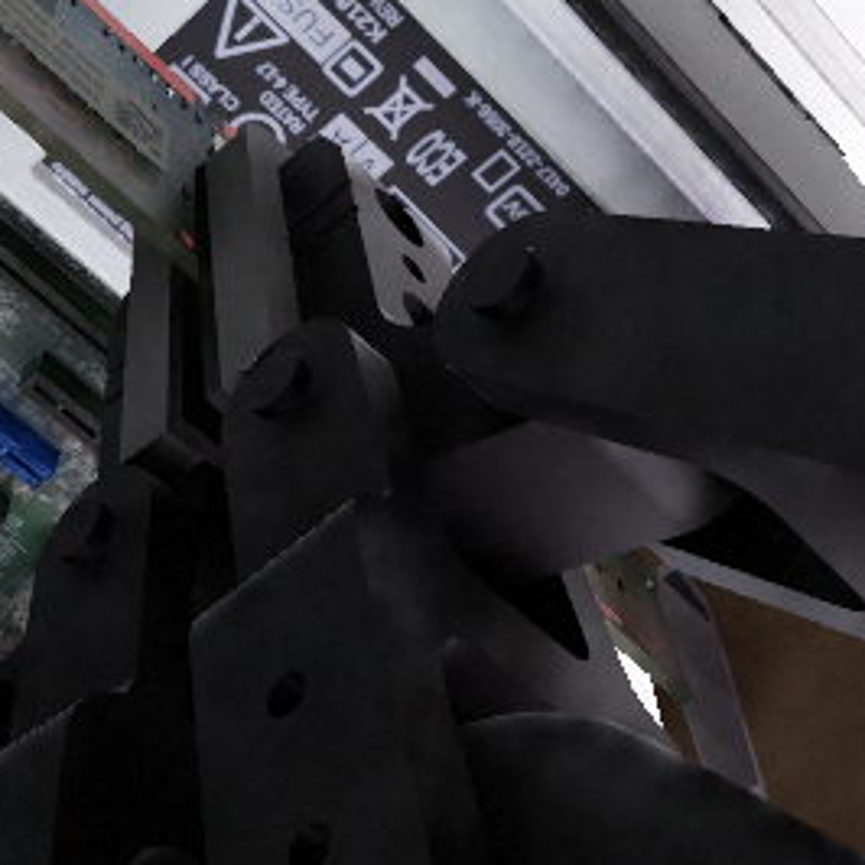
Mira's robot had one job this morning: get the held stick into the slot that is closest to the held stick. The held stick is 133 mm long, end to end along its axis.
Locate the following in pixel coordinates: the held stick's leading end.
[652, 595]

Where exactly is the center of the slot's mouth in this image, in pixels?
[701, 674]

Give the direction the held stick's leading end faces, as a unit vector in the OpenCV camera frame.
[0.67, 0.61, 0.42]

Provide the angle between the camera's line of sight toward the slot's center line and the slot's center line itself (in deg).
50.5

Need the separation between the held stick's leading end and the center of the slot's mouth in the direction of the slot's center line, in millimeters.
3.1

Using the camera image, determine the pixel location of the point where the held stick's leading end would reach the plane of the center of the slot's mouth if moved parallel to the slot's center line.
[669, 611]

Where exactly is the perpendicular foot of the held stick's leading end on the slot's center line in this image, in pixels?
[683, 657]

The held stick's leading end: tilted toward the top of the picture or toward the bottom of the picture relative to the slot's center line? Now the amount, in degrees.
0.3 degrees up

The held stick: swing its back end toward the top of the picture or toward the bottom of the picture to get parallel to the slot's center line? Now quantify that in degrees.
0.3 degrees up

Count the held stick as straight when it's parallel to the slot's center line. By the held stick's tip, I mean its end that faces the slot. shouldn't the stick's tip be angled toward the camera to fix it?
yes

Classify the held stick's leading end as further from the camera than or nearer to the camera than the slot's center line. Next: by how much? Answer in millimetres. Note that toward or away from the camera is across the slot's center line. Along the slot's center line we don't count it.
10.9 mm further

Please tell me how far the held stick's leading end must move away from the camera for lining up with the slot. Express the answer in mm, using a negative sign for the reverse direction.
-10.9
